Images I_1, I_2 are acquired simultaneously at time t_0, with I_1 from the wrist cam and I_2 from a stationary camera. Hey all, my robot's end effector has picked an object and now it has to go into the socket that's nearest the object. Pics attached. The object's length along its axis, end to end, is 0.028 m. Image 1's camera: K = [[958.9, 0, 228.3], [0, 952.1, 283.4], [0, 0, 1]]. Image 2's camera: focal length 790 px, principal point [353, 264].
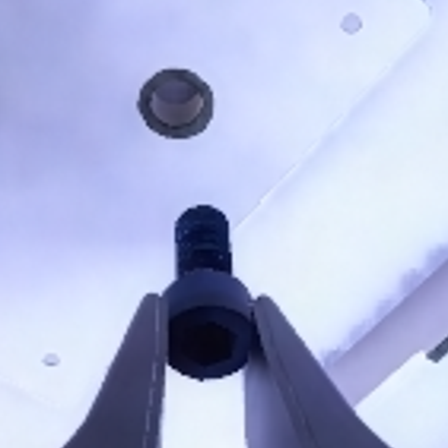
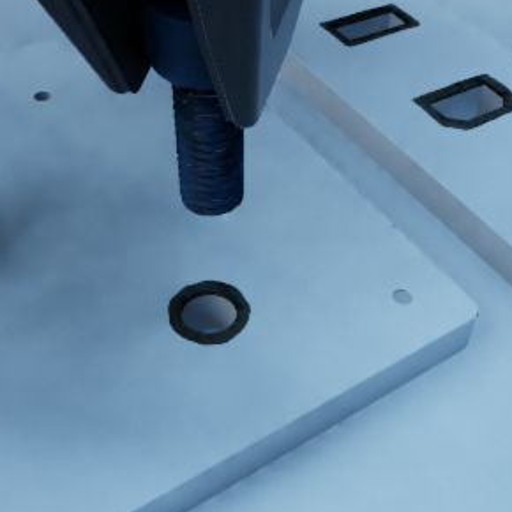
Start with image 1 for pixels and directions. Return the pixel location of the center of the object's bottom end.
[202, 225]
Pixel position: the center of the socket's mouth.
[176, 104]
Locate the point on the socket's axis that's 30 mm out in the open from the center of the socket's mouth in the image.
[178, 190]
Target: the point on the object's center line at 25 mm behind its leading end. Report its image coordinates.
[207, 329]
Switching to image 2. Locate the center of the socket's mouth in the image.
[209, 311]
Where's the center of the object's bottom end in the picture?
[212, 194]
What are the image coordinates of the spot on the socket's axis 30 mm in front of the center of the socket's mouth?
[204, 167]
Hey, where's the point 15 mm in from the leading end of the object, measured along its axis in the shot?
[208, 96]
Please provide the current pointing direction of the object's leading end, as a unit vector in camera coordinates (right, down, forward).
[-0.10, 0.68, 0.73]
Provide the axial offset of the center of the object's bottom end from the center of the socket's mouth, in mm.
30.9 mm
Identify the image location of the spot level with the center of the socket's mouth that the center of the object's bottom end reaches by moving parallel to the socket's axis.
[216, 343]
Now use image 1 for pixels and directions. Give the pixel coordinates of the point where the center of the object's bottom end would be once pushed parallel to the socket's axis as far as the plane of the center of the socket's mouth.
[196, 134]
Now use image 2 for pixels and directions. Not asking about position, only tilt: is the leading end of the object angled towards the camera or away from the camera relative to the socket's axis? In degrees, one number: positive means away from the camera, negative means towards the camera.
+1
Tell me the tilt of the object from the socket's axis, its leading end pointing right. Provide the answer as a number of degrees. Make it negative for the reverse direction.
0
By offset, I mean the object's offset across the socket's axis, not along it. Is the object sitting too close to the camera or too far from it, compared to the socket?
Too close
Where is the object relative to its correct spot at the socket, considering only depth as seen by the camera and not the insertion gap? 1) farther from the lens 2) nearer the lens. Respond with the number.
2
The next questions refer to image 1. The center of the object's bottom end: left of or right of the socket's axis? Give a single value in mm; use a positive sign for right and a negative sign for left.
+3.3
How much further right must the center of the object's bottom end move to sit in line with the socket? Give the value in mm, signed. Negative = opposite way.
-3.3
